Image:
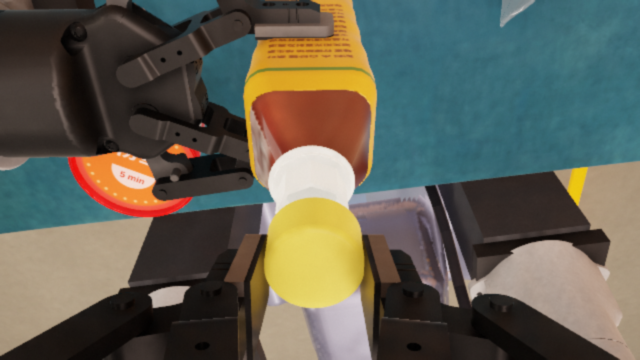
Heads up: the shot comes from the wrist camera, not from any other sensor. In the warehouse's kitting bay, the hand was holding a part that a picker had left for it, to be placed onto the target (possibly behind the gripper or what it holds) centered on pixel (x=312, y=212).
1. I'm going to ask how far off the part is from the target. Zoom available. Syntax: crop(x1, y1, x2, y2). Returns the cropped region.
crop(240, 120, 400, 280)
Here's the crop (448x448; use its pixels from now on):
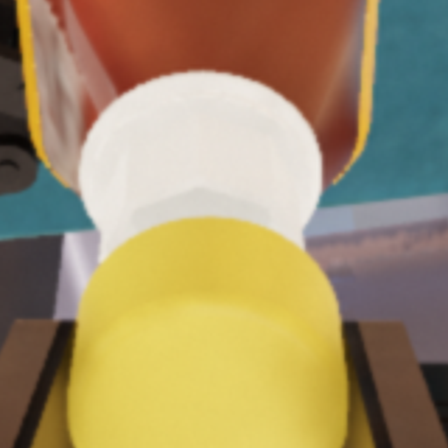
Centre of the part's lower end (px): x=208, y=331
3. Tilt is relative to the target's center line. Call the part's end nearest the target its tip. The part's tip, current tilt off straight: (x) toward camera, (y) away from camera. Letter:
y
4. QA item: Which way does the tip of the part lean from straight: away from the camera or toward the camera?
The tip leans 9° away from the camera.
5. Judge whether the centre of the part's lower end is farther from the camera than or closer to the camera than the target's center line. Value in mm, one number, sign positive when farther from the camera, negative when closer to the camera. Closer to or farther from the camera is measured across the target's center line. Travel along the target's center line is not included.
0.0
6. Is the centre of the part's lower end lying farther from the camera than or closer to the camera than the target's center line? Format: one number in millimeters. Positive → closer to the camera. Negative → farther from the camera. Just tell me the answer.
0.0
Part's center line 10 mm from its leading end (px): x=208, y=381
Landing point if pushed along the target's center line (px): x=207, y=259
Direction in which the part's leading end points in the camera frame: [-0.01, -0.44, 0.90]
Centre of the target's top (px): x=202, y=259
